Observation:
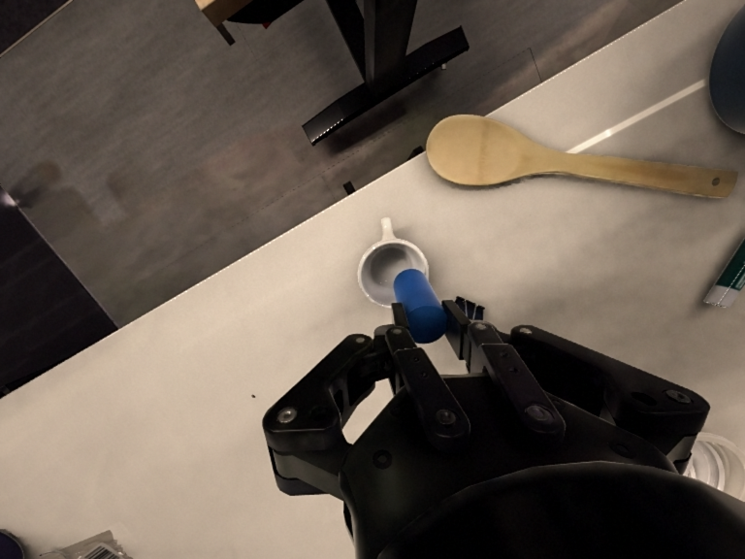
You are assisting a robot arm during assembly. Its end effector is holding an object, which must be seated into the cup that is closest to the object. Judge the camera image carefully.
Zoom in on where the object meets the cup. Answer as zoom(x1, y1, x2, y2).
zoom(340, 200, 490, 350)
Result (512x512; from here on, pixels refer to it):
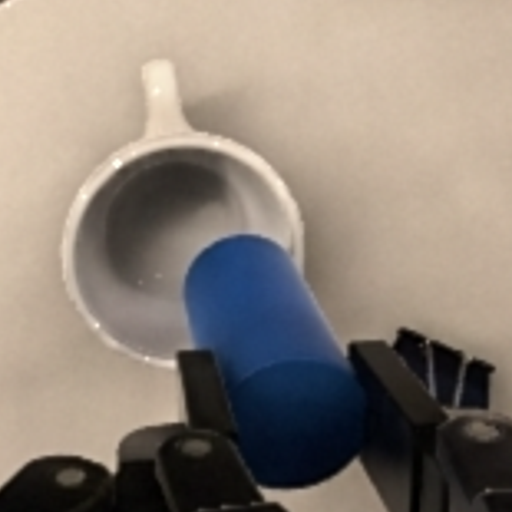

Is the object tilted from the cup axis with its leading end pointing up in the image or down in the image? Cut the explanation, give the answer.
up

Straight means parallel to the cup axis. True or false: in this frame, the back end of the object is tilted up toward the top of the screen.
False

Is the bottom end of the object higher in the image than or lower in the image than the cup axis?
lower

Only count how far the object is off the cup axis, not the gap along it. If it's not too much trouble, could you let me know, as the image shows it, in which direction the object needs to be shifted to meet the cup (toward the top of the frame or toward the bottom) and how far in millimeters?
Toward the top of the frame, 5.8 mm

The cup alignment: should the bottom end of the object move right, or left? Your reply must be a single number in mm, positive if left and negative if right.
+13.5

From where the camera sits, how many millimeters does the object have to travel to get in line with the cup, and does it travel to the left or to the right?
13.5 mm, to the left

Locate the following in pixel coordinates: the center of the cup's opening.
x=184, y=258

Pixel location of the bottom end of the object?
x=241, y=288

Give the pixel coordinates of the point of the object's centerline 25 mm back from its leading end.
x=258, y=335

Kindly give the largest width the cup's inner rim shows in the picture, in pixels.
221 px

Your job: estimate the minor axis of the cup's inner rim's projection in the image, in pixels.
211 px

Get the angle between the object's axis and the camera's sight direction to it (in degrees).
26°

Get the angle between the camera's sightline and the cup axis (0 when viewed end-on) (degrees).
13°

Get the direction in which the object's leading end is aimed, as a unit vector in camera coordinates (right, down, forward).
[-0.02, -0.40, 0.92]

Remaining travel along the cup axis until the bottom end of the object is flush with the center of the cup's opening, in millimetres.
Hard to tell from nearly end-on: about 0 to 17 mm. A look from the side would settle it.

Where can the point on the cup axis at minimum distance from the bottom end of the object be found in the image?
x=187, y=265

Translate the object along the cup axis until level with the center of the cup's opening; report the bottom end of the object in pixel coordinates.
x=236, y=280
